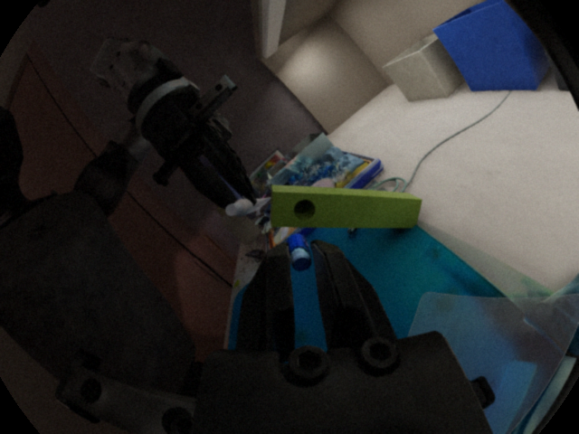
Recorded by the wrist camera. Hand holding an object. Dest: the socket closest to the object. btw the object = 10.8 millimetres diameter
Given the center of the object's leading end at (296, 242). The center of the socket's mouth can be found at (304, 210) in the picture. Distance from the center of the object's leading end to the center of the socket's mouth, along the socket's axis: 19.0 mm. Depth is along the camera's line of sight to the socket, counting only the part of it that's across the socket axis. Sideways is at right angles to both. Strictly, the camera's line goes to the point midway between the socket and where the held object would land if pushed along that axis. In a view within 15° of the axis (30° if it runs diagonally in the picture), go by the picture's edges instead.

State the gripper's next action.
Swing the object's rear end 2.1° right and 3.1° closer to the camera, pivoting on its leading end. Shift the object 10.9 mm right and 7.3 mm closer to the camera. Then push it straight in.
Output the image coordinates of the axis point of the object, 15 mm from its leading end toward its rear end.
(300, 259)
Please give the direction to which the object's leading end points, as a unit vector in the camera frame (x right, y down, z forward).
[-0.10, -0.41, 0.91]
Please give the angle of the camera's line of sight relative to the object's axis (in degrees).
31.4°
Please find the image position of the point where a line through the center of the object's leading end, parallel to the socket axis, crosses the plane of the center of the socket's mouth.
(291, 228)
